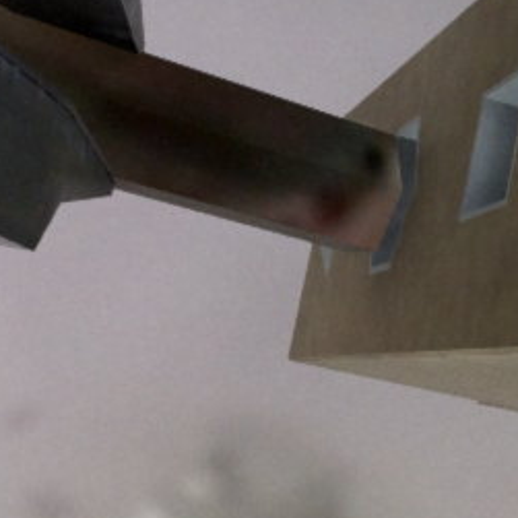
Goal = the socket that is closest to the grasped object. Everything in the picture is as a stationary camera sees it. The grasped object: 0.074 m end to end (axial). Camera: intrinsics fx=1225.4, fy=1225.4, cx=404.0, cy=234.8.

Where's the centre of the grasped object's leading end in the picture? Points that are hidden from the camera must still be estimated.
[371, 194]
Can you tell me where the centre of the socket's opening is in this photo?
[394, 196]
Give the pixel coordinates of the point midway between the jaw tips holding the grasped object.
[103, 122]
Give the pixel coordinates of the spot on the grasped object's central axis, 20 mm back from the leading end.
[212, 153]
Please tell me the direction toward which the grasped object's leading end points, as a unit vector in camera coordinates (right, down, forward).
[0.85, 0.21, 0.49]
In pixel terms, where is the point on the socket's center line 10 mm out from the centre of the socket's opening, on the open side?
[311, 175]
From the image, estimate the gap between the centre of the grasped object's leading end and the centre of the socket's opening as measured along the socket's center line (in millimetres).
2.6
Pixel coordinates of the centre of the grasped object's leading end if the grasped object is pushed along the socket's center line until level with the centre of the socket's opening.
[393, 200]
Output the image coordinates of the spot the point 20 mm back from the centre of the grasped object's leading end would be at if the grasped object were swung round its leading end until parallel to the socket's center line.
[202, 152]
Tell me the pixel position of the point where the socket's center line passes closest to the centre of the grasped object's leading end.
[372, 190]
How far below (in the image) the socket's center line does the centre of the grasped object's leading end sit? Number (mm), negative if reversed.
0.5
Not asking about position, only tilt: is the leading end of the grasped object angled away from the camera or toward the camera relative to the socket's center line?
away
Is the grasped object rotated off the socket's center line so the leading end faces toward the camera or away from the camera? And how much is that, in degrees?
15° away
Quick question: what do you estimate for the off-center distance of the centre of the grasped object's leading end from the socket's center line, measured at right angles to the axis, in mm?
0.5
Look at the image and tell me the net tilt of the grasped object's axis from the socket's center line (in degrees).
15
